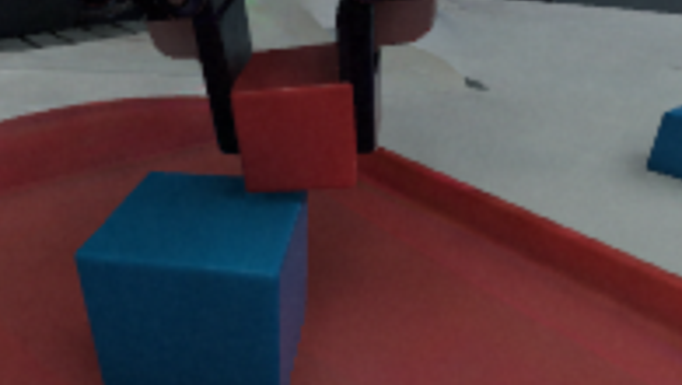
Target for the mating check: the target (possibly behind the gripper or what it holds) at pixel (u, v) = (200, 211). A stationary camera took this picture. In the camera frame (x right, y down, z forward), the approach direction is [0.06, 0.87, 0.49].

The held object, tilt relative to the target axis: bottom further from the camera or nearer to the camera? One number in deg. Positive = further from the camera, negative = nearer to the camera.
7

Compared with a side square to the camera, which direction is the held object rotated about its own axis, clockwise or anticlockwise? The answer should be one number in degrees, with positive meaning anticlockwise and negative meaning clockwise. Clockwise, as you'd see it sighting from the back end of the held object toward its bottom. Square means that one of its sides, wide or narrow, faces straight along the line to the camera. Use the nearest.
-5

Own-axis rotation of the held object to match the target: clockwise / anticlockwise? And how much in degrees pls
clockwise, 5 degrees

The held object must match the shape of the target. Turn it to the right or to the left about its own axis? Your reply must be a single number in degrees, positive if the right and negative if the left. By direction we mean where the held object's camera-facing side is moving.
-5

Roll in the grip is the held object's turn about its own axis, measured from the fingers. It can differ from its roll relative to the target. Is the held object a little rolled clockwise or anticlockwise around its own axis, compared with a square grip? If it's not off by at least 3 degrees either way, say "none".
anticlockwise

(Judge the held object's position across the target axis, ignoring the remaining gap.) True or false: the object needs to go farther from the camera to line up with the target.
False

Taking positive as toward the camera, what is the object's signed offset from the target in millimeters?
-17.4 mm

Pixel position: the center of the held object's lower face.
(302, 164)

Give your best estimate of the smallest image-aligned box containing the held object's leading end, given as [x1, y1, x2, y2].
[245, 136, 357, 195]

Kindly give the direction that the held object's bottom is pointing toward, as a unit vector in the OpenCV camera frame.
[0.17, 0.80, 0.58]

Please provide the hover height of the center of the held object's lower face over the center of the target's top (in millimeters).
4.7 mm

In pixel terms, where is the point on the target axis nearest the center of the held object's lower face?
(199, 195)

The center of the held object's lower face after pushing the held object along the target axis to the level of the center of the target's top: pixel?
(302, 179)

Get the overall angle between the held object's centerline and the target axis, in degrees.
9 degrees
